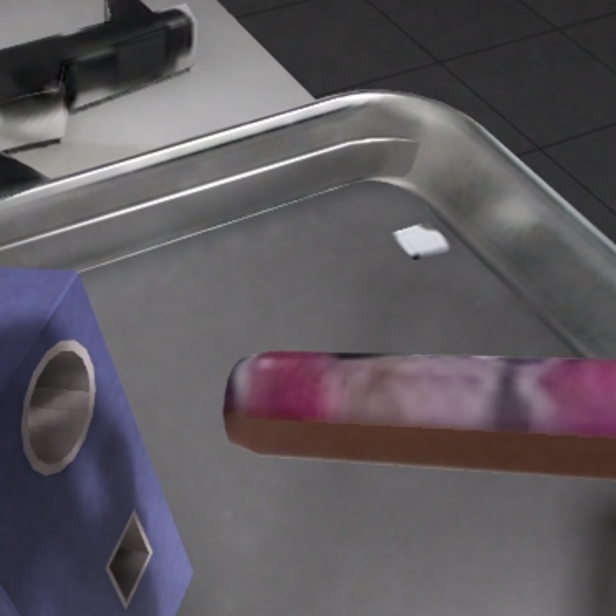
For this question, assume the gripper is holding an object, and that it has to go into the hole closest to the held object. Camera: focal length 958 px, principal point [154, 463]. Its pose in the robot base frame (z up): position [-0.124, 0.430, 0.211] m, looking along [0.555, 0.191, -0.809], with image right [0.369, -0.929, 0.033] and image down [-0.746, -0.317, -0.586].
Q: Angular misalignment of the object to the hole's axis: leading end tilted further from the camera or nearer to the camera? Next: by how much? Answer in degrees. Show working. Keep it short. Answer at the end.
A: If it were straight, the object would be seen about 69° from end-on
It's seen about 71° from end-on
Its tail end leans 71 - 69 = 2° further from the camera, so its leading end points nearer to the camera
Answer: nearer, 2°
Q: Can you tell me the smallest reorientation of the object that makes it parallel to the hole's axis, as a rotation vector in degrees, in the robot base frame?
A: [1, -1, -3]
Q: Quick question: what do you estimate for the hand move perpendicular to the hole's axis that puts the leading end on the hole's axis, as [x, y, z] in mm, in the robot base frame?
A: [-7.3, 0.8, 2.5]
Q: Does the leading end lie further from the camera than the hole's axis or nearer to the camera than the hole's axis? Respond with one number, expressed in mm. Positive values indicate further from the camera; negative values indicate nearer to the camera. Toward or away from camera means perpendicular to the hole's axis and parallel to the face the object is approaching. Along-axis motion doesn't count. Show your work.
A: Leading end at [236, 401], hole at [60, 407]
Gap along the axis ≈ 25.7 mm
Pushed straight in, it lands at [85, 386]
Its miss has a component of 22.4 px further from the camera
Scale that way ≈ 3.31 px/mm
Offset = 22.4 / 3.31 = 6.8 mm
Answer: 6.8
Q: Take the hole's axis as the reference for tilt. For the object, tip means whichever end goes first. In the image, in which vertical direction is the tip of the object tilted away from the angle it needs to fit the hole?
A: Down
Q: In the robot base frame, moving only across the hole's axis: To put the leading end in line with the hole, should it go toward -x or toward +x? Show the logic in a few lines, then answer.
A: Move toward the bottom of the picture ≈ 3.7 mm, along [-0.75, -0.20, -0.63]
Move further from the camera ≈ -6.8 mm, along [0.67, -0.23, -0.71]
x: 3.7 × -0.75 + -6.8 × 0.67 = -7.3 mm
Answer: -x
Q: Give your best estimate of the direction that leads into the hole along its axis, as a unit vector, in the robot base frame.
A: [0.00, 0.95, -0.31]
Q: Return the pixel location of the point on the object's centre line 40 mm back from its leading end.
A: [528, 415]
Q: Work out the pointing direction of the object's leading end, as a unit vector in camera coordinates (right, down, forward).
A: [-0.91, -0.07, 0.41]
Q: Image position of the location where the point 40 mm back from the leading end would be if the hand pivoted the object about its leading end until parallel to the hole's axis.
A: [526, 431]
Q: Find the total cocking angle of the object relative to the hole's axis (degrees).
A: 3°
